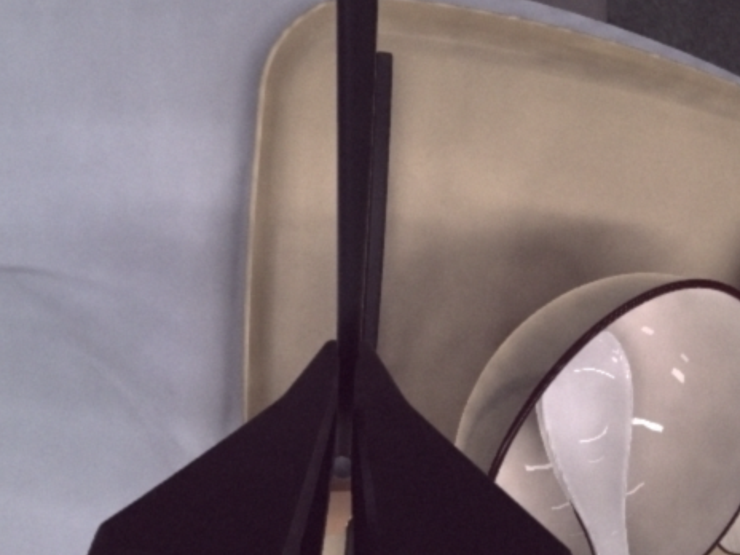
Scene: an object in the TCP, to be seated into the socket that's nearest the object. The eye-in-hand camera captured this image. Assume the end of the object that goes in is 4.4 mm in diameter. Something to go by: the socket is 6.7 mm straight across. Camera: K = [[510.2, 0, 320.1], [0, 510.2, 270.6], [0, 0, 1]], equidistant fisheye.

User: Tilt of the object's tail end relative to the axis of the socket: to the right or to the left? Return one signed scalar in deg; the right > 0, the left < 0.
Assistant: -7
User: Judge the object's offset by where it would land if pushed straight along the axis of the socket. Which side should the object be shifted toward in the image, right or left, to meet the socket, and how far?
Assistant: Right, 1 mm
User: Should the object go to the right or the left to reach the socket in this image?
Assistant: The right
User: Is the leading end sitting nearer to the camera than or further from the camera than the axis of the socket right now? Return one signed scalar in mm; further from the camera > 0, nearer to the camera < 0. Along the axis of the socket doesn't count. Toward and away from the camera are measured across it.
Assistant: 3
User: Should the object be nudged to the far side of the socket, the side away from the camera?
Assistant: No
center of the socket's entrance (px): [342, 467]
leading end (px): [343, 451]
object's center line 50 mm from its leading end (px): [349, 325]
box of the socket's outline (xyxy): [330, 456, 354, 478]
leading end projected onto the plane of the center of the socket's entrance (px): [341, 457]
